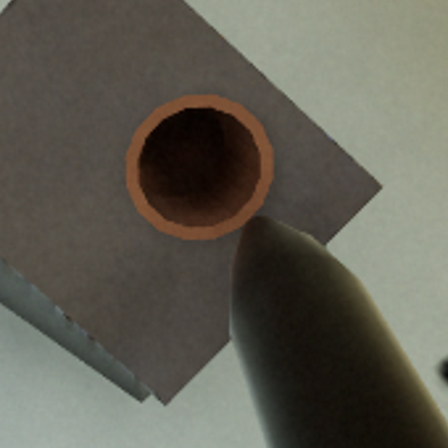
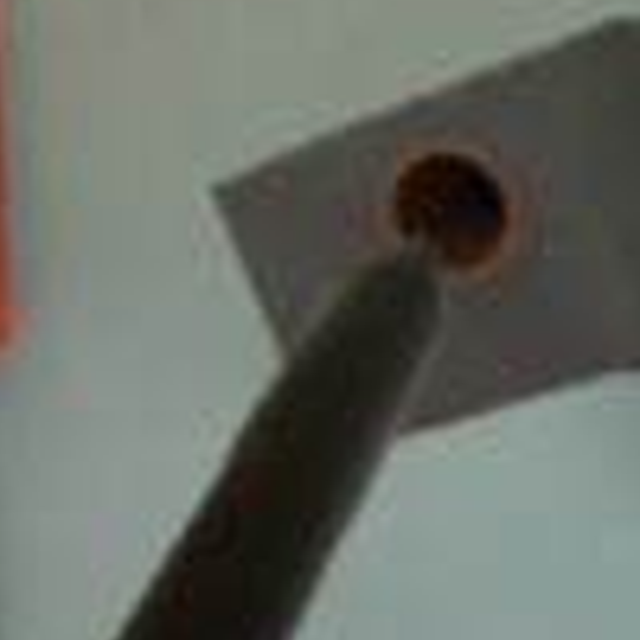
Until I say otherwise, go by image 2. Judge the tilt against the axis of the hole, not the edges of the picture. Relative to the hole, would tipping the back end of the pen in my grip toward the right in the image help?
No
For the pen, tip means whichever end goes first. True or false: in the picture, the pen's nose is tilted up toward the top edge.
True
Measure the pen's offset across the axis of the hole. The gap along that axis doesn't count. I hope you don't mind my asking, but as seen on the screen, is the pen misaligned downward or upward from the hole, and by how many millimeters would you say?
Upward, 1.3 mm
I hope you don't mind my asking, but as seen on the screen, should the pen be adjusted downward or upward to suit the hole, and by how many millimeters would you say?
Downward, 1.3 mm
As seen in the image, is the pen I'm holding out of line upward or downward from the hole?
upward
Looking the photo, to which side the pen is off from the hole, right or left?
Right
